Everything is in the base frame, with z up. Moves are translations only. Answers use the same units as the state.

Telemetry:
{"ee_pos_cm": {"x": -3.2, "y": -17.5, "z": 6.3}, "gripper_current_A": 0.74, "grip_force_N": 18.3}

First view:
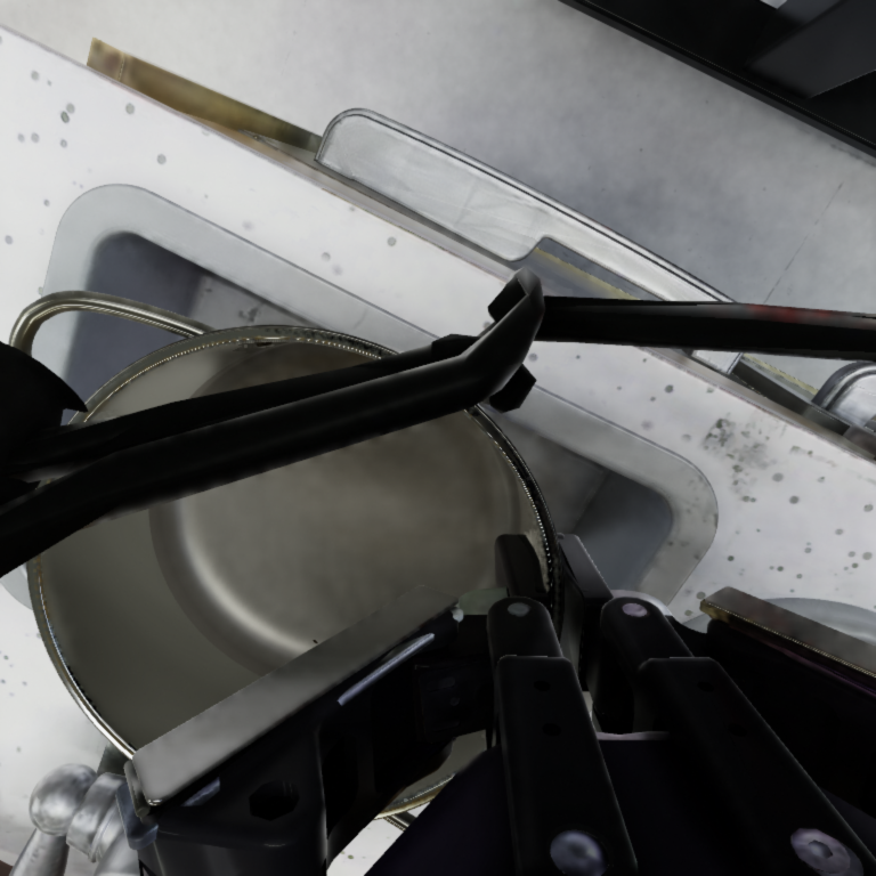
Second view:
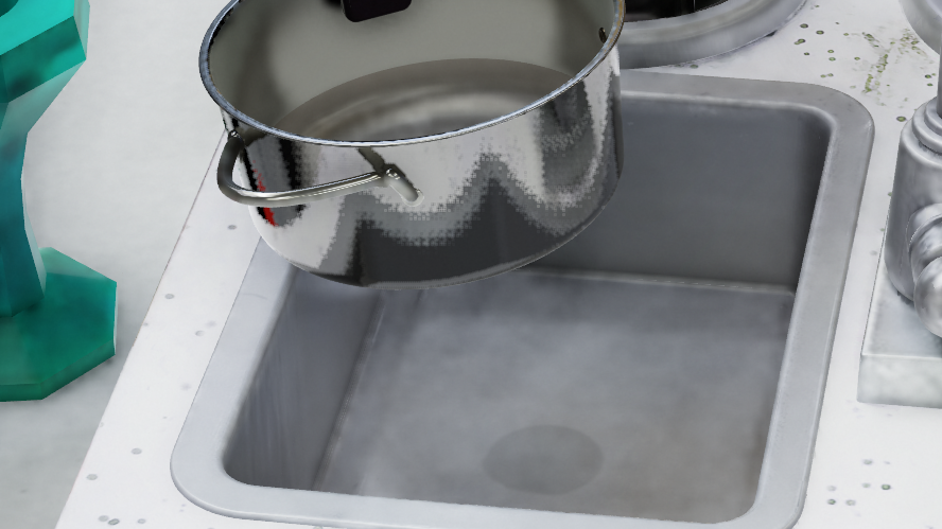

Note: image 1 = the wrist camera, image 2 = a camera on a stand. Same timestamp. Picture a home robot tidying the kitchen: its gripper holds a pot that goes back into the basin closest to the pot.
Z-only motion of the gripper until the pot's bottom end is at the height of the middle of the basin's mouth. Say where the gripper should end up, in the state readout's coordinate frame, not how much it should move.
{"x": -3.2, "y": -17.5, "z": 3.8}

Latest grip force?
18.3 N
